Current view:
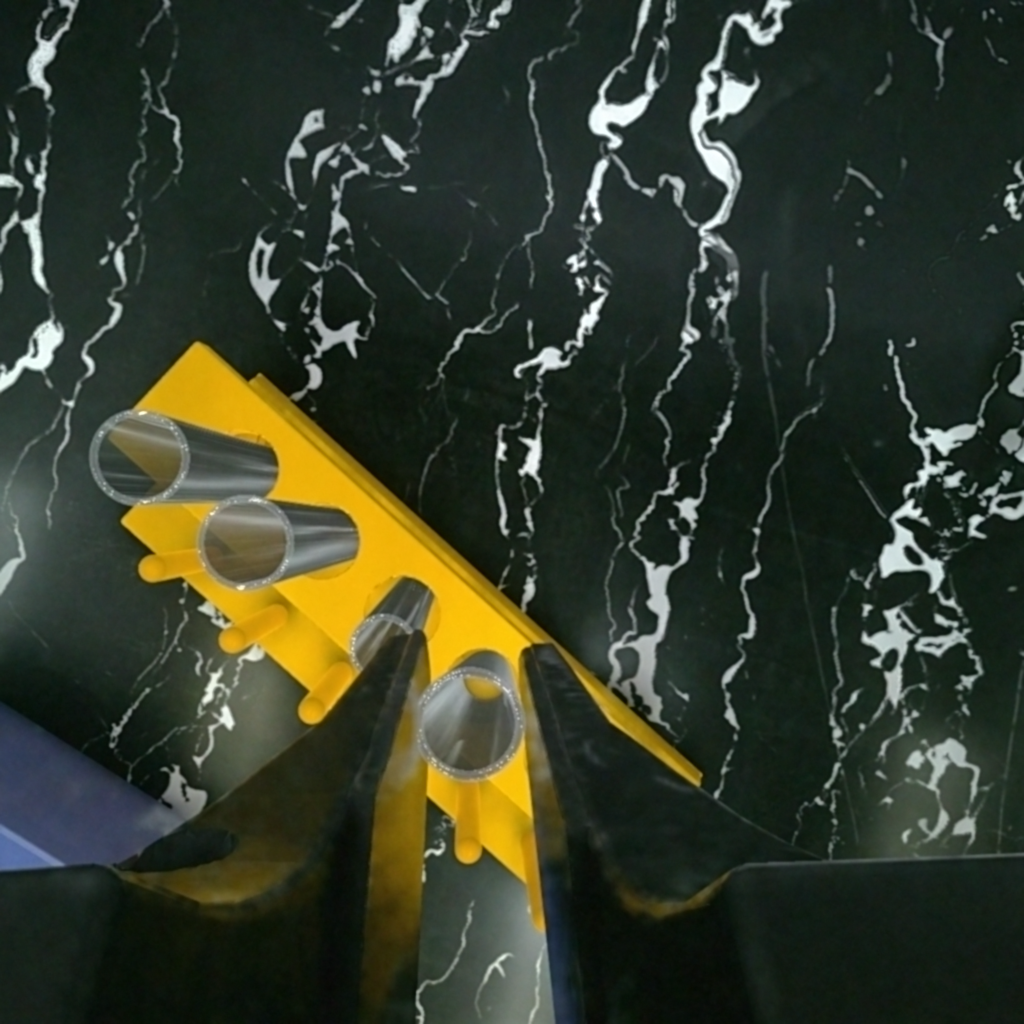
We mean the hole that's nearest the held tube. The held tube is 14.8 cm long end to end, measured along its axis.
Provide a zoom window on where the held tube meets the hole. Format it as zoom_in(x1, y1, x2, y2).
zoom_in(390, 560, 590, 760)
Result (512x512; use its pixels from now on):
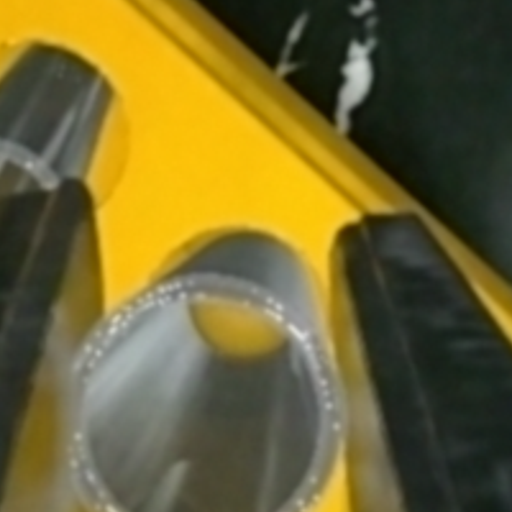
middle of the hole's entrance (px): (235,321)
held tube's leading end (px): (247,295)
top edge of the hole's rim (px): (235,225)
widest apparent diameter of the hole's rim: 191 px
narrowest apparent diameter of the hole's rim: 187 px
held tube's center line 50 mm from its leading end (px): (238,319)
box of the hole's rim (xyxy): [140, 225, 331, 416]
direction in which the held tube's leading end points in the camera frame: [-0.01, 0.13, 0.99]
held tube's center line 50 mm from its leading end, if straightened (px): (258,388)
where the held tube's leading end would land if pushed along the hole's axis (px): (246,292)

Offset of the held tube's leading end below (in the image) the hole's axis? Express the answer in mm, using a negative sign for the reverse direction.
-3.3

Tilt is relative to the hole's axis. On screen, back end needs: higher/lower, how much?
Lower, 7°

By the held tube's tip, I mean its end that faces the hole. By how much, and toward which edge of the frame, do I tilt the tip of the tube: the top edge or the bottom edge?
7° toward the top edge

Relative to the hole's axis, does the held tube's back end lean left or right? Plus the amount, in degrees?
left, 2 degrees

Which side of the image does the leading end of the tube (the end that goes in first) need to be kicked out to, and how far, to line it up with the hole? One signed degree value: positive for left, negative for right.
2°

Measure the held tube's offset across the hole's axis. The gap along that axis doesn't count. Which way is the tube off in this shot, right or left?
It's off to the right.

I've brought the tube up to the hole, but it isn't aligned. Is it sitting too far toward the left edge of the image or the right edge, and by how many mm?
The right edge, 1.3 mm
